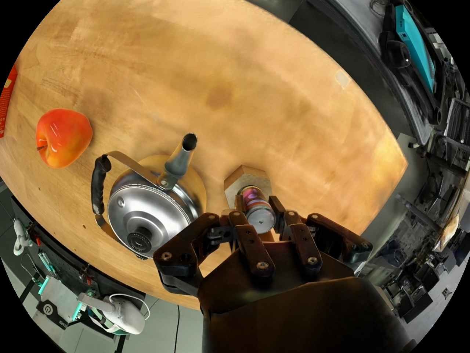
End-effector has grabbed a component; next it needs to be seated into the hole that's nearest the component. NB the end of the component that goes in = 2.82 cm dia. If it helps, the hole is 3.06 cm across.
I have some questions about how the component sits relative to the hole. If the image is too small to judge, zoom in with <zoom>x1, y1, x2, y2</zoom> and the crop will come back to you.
<zoom>190, 140, 290, 240</zoom>
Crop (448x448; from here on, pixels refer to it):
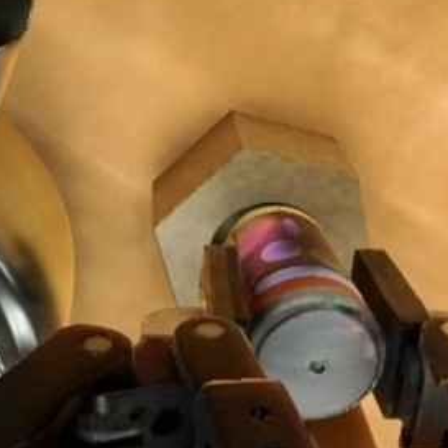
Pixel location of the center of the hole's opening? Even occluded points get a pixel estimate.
(268, 255)
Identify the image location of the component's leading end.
(274, 254)
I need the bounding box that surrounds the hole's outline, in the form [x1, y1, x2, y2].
[208, 202, 326, 303]
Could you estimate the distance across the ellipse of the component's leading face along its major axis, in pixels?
107 px
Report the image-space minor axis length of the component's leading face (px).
97 px
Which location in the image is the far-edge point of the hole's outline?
(281, 302)
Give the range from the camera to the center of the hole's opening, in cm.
19.7 cm
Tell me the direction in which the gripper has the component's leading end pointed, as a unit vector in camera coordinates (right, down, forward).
[-0.03, -0.28, 0.96]
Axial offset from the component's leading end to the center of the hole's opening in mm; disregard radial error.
1 mm
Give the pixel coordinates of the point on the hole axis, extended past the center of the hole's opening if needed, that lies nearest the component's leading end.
(268, 257)
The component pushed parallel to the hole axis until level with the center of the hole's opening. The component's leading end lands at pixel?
(273, 251)
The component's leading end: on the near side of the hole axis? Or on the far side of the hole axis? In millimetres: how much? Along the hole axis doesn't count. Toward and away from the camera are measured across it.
0 mm
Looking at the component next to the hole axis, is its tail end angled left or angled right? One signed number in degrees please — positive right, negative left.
0.0
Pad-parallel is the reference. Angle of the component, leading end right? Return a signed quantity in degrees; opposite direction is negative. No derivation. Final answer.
+0.9
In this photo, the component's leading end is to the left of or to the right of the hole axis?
Right
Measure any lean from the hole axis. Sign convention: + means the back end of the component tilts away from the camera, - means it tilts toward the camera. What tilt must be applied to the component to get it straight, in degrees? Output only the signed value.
+6.8
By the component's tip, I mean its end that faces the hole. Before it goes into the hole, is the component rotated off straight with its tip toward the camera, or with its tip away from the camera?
It's rotated with its tip away from the camera.
